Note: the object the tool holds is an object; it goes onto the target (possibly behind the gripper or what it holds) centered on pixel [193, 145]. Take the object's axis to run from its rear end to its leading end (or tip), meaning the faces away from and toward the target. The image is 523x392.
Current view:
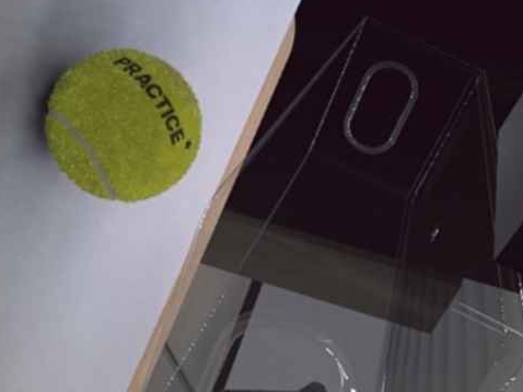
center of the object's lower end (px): (283, 165)
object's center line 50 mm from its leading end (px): (390, 213)
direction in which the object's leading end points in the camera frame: [-0.90, -0.42, 0.10]
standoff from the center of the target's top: 38 mm
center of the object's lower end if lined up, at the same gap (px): (277, 167)
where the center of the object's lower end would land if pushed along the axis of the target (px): (202, 144)
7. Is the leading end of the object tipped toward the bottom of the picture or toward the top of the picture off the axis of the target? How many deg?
up, 10 deg
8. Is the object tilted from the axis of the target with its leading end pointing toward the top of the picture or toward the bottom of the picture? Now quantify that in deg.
up, 10 deg
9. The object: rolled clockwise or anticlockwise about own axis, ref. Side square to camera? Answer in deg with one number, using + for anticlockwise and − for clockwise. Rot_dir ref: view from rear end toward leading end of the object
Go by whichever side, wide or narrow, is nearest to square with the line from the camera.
27
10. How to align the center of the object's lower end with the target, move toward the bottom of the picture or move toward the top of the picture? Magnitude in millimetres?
down, 1 mm
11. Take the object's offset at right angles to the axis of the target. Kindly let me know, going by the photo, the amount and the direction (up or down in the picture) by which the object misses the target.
Up, 1 mm
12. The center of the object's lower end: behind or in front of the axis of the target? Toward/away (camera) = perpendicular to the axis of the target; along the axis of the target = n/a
behind
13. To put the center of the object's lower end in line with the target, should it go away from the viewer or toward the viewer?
toward
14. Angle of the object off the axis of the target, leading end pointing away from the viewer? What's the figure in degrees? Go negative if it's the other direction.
-6
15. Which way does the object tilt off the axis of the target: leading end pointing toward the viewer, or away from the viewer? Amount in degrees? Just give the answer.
toward, 6 deg
